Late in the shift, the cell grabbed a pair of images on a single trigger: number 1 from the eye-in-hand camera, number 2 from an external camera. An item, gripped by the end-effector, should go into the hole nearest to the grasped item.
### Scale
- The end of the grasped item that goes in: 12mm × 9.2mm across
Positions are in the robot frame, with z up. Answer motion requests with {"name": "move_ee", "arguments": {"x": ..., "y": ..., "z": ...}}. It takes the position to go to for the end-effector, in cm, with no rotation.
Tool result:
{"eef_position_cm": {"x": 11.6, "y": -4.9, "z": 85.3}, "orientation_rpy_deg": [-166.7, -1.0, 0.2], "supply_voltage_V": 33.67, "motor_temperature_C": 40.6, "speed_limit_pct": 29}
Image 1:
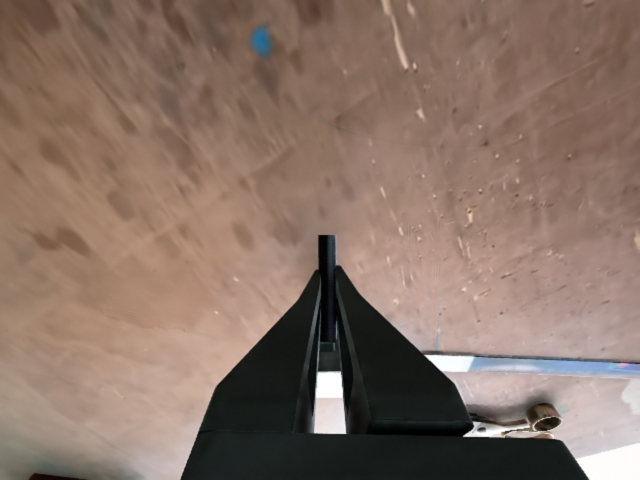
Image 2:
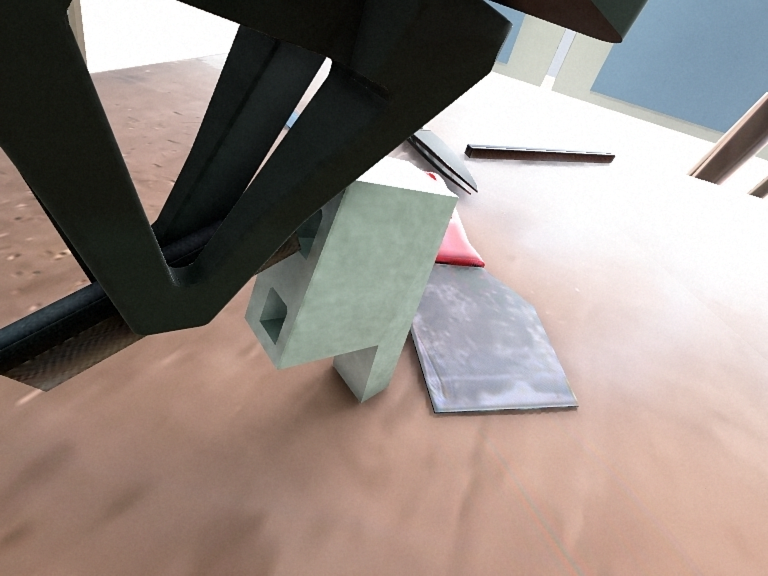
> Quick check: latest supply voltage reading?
33.67 V
